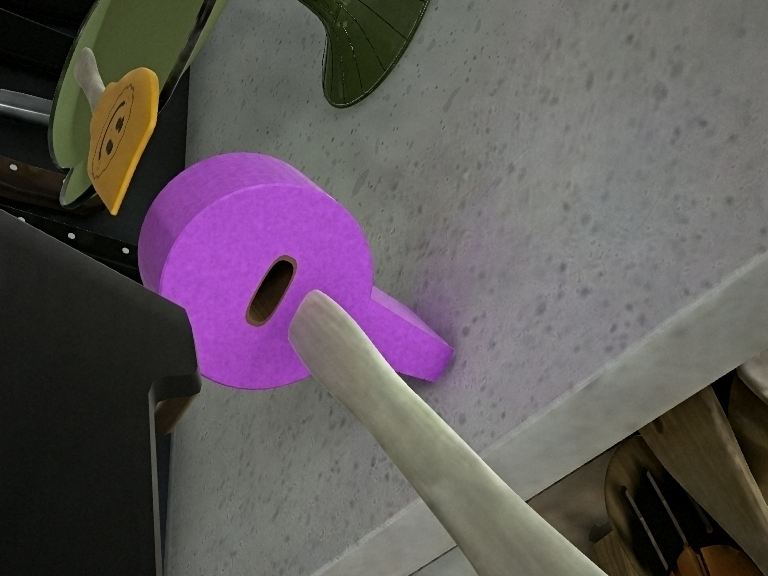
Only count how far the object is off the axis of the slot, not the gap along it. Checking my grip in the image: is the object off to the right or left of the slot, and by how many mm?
Right, 5 mm

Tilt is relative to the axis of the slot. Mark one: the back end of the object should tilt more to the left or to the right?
right

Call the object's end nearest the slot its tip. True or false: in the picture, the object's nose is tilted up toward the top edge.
False

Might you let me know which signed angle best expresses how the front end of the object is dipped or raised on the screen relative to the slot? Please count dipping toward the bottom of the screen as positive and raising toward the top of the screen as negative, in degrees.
+6°
